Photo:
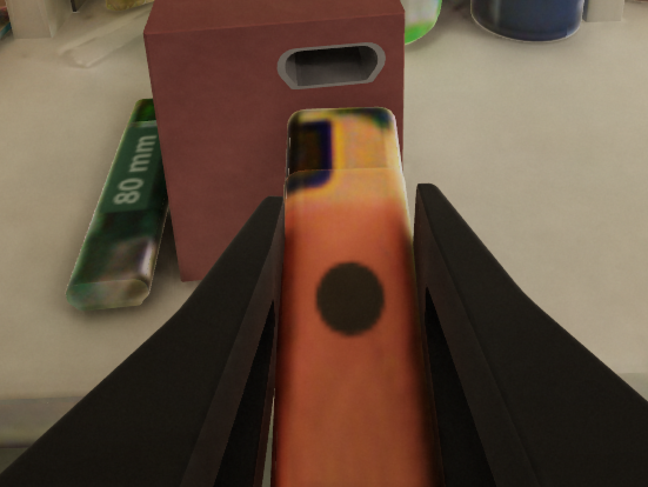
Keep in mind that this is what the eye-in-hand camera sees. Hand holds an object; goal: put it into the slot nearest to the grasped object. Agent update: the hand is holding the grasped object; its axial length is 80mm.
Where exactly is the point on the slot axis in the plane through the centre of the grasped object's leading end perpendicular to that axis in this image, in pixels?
(344,134)

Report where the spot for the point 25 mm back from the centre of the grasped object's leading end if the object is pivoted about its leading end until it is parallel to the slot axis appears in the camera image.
(359,214)

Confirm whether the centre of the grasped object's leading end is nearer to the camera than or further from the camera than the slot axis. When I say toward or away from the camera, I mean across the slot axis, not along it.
nearer

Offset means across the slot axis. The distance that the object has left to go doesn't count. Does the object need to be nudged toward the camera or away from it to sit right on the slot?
Away from it

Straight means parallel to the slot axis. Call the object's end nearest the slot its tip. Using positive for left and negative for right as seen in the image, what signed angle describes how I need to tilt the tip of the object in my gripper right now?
7°

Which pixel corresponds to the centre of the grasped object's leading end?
(341,120)

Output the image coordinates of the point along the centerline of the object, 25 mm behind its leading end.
(346,239)

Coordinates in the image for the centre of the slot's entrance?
(331,66)

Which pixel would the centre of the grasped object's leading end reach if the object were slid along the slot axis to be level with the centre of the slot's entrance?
(329,53)

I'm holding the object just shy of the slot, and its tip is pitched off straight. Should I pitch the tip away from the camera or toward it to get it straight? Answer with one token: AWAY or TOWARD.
AWAY

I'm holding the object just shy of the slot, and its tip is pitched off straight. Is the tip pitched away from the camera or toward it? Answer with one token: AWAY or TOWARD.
TOWARD

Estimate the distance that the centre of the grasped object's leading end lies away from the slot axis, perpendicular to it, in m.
0.0036
